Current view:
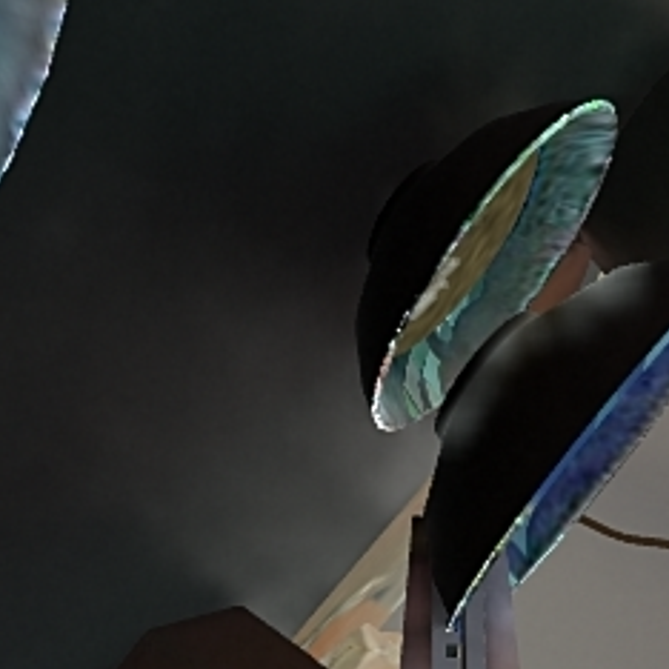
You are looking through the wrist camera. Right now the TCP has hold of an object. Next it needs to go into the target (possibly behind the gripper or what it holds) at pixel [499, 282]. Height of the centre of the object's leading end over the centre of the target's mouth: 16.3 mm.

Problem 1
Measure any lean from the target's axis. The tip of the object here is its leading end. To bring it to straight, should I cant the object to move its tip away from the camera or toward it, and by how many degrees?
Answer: Tip toward the camera, 4.1°

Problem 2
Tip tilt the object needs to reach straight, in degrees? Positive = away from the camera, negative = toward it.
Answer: -4.1°

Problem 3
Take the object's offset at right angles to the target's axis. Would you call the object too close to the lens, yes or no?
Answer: Yes

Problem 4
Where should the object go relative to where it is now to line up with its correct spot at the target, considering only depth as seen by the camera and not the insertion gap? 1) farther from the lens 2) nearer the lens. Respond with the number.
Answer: 1
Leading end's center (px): (485, 375)
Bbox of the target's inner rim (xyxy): [381, 114, 611, 424]
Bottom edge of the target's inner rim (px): (394, 425)
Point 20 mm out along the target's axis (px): (570, 333)
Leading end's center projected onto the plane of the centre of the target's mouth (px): (419, 325)
